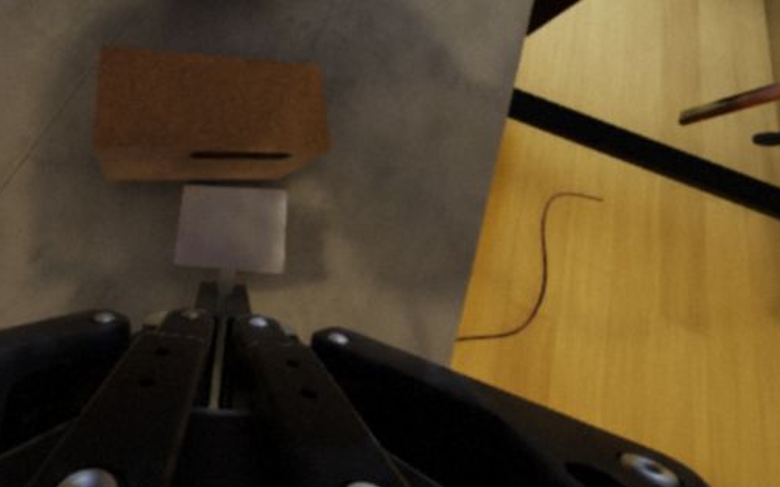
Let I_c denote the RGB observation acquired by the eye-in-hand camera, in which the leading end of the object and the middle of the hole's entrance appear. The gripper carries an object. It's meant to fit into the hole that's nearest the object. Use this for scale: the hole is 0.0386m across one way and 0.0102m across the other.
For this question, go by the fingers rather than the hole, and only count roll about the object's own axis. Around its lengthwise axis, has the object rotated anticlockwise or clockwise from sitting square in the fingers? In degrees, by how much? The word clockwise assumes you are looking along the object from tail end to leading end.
Anticlockwise, 14 degrees
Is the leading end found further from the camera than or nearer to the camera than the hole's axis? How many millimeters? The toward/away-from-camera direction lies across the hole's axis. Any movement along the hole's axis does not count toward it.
Unclear from this view: somewhere between 2 mm nearer and 9 mm further. A closer look or another angle would help.
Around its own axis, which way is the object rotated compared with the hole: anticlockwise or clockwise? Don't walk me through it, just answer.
Anticlockwise
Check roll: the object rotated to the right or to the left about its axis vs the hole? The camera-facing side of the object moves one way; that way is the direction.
Left
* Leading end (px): (234, 188)
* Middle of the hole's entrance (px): (241, 155)
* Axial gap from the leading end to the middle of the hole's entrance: 12 mm
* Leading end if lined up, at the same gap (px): (243, 188)
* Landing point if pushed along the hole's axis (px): (233, 156)
